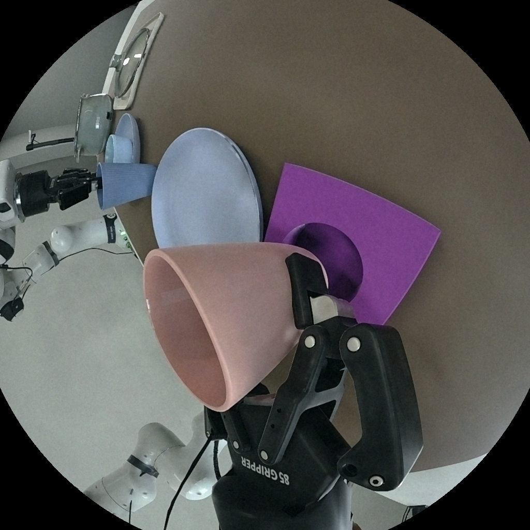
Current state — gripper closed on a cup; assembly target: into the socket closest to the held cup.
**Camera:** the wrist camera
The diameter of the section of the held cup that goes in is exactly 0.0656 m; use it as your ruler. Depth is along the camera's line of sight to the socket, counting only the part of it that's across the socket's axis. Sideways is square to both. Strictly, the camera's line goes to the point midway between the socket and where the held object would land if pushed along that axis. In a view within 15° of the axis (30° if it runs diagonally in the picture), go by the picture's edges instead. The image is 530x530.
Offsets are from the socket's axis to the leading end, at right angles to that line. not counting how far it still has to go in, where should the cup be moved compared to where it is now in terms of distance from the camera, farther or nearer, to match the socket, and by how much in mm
nearer, 17.9 mm
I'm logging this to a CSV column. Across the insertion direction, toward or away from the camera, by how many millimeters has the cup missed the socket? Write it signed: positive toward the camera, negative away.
-17.9
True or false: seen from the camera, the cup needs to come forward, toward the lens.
True
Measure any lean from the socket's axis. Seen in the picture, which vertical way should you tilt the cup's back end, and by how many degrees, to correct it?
Down, 7°
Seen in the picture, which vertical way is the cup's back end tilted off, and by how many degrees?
Up, 7°
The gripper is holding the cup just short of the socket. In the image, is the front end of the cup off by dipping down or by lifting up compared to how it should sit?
down
